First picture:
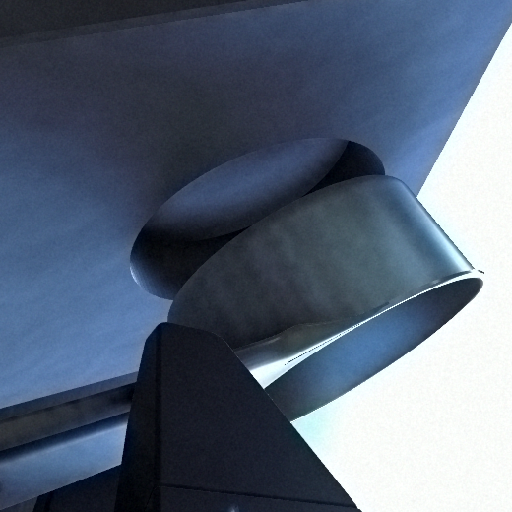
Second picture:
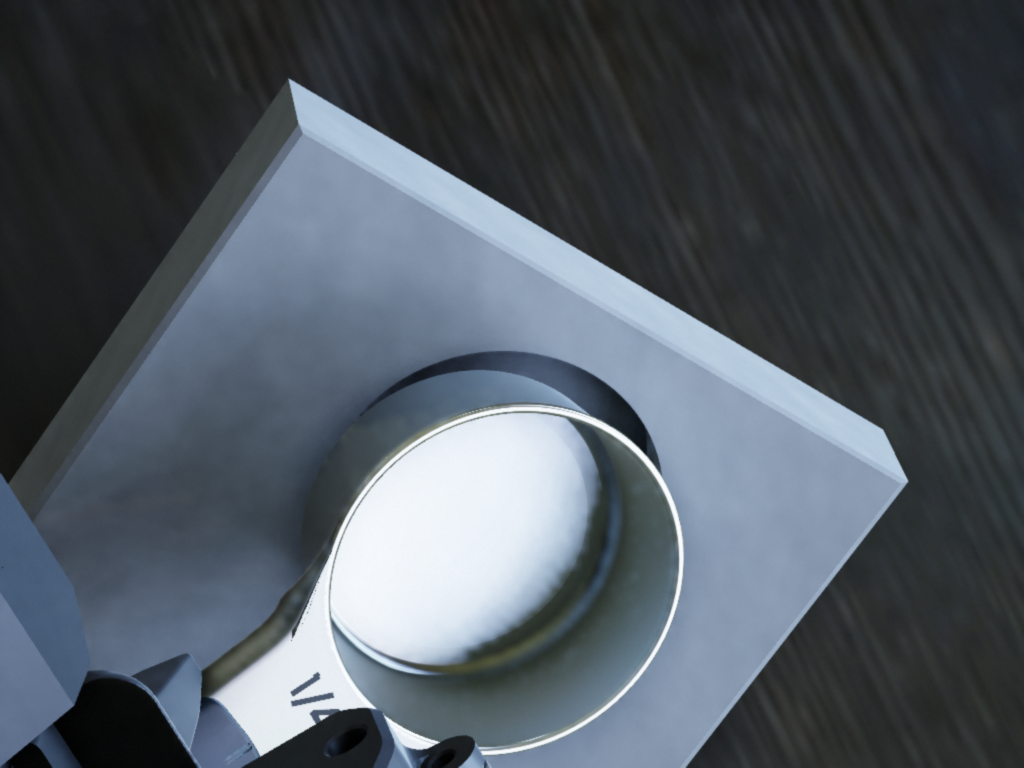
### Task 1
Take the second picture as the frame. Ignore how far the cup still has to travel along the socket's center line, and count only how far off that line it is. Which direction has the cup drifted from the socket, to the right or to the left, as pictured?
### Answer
It has drifted to the left.
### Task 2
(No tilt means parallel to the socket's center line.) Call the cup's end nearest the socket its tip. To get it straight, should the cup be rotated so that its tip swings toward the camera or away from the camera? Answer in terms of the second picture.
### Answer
Toward the camera
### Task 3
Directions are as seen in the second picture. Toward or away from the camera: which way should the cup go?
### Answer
Away from the camera
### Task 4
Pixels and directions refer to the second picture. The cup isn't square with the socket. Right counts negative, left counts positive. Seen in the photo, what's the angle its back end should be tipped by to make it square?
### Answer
11°
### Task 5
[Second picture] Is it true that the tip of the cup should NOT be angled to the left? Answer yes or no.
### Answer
yes
